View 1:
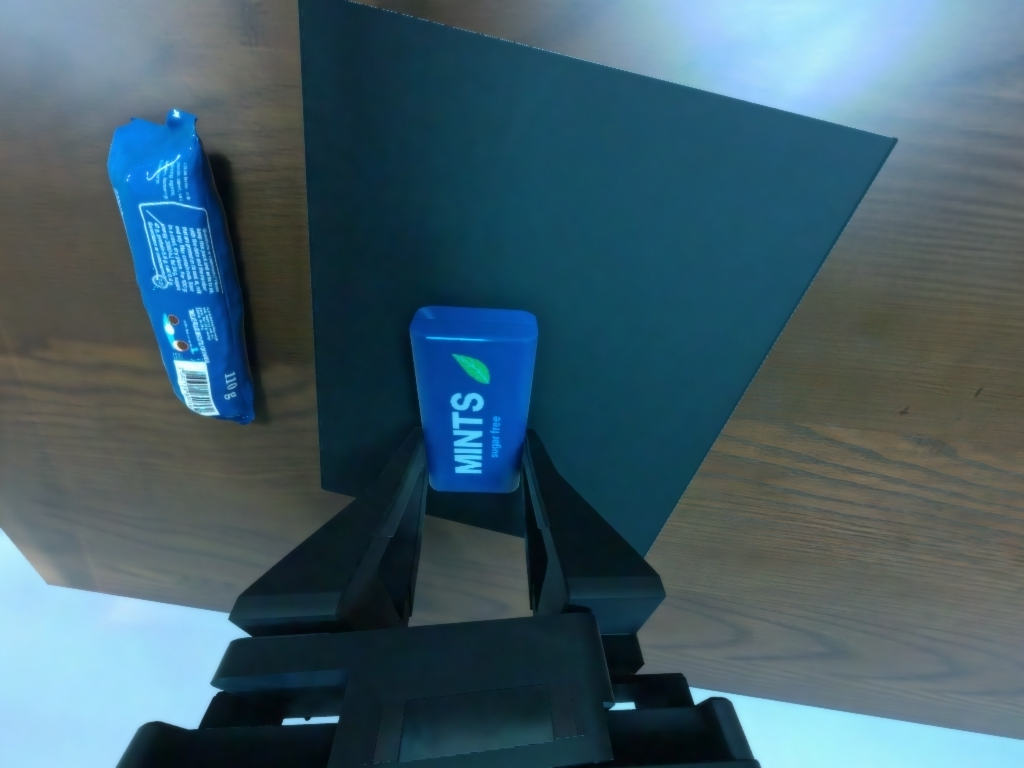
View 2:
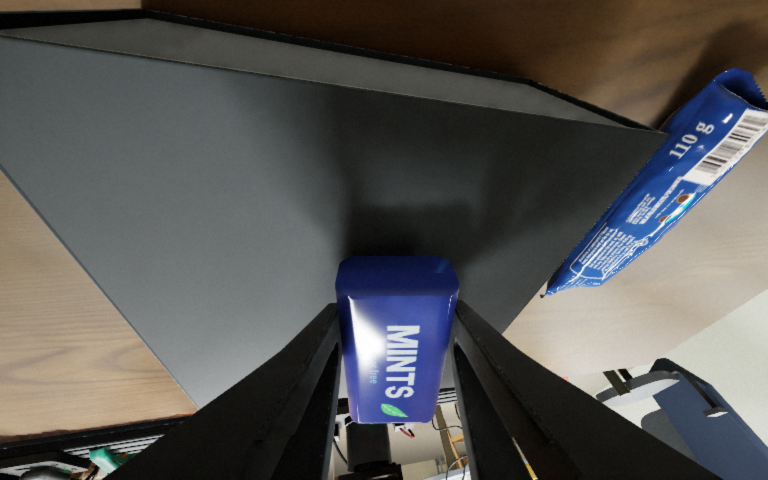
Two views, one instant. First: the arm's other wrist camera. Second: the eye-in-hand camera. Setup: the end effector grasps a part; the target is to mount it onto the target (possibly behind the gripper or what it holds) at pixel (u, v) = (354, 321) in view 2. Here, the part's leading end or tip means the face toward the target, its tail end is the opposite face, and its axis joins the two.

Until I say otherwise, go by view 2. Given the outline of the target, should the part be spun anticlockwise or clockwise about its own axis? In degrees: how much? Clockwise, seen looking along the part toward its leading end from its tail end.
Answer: clockwise, 8 degrees
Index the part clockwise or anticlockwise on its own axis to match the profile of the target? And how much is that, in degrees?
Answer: clockwise, 8 degrees
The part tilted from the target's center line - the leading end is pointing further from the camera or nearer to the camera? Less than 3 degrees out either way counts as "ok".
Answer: further
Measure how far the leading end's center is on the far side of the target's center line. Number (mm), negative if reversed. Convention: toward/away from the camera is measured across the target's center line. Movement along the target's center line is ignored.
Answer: -8
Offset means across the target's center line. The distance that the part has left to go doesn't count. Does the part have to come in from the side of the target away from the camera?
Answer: No
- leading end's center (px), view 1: x=477, y=393
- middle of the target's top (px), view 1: x=521, y=367
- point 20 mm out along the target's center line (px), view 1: x=517, y=388
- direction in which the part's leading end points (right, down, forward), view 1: [-0.02, -0.61, 0.79]
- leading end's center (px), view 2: x=392, y=327
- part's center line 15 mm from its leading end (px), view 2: x=394, y=357
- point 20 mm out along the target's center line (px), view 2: x=357, y=363
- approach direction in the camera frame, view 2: [-0.14, -0.66, 0.74]
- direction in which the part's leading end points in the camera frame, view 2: [-0.01, -0.51, 0.86]
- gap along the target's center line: 10 mm
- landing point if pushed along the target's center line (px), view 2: x=389, y=307
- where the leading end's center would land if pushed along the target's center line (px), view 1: x=481, y=382
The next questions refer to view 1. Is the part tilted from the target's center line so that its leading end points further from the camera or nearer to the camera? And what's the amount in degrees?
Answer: nearer, 9 degrees
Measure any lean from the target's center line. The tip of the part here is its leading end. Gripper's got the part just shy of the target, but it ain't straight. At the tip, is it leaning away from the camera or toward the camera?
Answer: Toward
